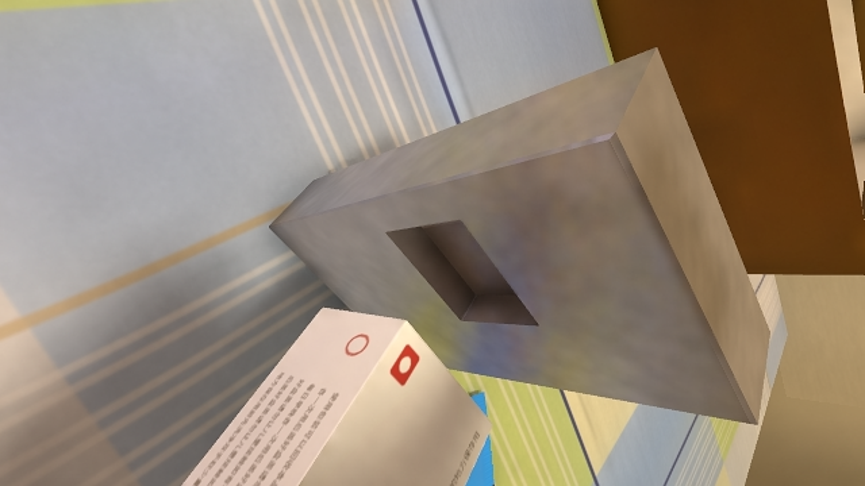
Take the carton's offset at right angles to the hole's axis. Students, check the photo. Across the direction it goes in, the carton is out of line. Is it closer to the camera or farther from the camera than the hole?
Closer
